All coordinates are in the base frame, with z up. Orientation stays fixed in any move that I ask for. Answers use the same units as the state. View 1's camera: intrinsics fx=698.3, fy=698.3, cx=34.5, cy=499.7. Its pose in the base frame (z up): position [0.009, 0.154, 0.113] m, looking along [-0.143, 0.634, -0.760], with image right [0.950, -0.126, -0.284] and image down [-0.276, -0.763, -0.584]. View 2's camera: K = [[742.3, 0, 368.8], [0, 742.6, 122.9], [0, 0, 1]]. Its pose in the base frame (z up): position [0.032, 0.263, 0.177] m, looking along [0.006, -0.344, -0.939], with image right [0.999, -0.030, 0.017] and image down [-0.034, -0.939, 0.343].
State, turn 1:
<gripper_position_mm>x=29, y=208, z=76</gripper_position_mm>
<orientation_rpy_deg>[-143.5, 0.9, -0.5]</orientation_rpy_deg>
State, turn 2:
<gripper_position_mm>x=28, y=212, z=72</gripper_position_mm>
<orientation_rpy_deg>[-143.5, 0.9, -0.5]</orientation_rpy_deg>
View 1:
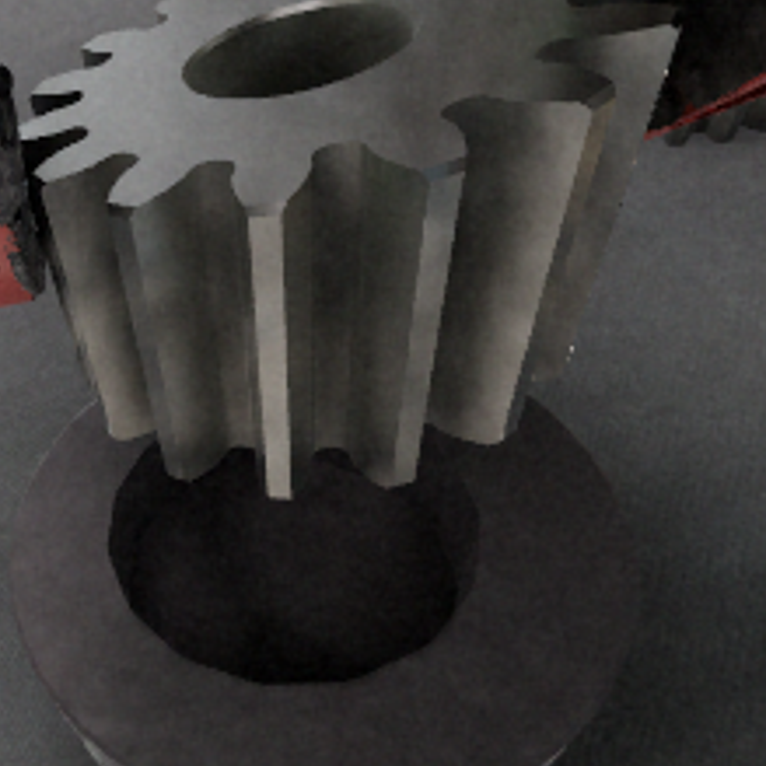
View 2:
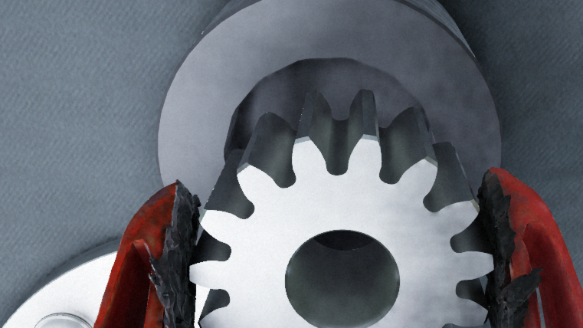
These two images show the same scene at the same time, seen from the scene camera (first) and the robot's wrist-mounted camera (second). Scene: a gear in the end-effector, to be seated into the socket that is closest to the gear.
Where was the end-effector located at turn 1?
x=29, y=208, z=76

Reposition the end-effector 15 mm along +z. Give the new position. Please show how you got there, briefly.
Now at x=28, y=212, z=72
Move by x=0, y=0, z=15
x: 28 + 0 = 28
y: 212 + 0 = 212
z: 72 + 15 = 87
Final answer: x=28, y=212, z=87

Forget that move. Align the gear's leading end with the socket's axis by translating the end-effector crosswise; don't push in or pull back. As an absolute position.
x=25, y=210, z=72
